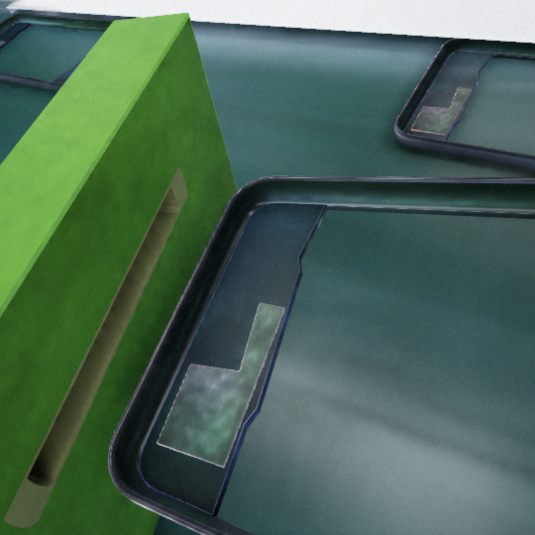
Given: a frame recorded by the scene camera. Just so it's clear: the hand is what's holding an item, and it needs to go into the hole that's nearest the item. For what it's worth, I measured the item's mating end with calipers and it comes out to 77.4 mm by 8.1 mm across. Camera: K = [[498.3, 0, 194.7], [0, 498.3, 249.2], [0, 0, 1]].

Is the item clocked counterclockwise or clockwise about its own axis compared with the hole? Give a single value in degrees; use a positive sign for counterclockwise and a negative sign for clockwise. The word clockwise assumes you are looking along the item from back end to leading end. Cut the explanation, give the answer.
1
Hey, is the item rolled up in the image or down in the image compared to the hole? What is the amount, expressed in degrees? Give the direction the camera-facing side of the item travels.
1 deg down
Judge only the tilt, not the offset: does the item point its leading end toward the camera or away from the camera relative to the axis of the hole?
Away
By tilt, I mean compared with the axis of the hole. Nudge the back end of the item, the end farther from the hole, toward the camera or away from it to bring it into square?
Away from it
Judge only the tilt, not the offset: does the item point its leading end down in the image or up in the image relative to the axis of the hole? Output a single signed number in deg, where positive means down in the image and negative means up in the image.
-1
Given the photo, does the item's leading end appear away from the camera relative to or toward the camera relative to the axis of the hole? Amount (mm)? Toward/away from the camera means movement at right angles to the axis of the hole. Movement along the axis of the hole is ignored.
1.6 mm toward
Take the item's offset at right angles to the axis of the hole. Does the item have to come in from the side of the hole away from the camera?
No
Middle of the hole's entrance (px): [119, 315]
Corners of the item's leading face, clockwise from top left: [233, 187], [243, 208], [120, 470], [100, 456]
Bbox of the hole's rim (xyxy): [26, 186, 179, 492]
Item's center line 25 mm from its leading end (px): [291, 329]
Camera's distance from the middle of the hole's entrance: 12.0 cm
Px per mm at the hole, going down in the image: 4.3
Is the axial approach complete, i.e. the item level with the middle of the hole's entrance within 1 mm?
No
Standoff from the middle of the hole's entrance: 17.2 mm
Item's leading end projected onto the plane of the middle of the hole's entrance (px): [118, 300]
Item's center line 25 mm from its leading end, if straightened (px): [296, 327]
